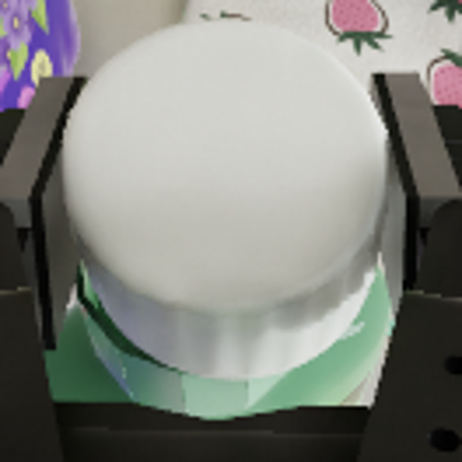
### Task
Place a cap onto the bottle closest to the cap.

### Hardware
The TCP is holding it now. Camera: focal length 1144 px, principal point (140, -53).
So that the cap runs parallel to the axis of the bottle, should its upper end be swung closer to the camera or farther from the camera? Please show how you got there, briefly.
If it were straight, the cap would be seen about 21° from end-on
It's seen about 18° from end-on
Its upper end leans 21 - 18 = 3° closer to the camera, so its lower end points farther from the camera
=> farther
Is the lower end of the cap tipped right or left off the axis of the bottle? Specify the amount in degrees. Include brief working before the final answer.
Lower end at (229, 238)
30 mm back along its center line: (224, 162)
If it were straight, that would be at (228, 152)
The difference has a component of 4.7 px left
At about 7.78 px/mm, that's 4.7 / 7.78 = 0.6 mm
Its upper end leans asin(0.6 / 30) = 1° that way, so its lower end points right
=> right, 1 degree
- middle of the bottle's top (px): (190, 246)
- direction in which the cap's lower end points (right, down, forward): [0.09, 0.54, 0.84]
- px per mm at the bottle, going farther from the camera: 6.3
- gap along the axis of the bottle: 3.2 mm
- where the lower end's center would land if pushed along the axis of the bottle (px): (229, 245)
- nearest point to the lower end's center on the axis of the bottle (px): (189, 238)
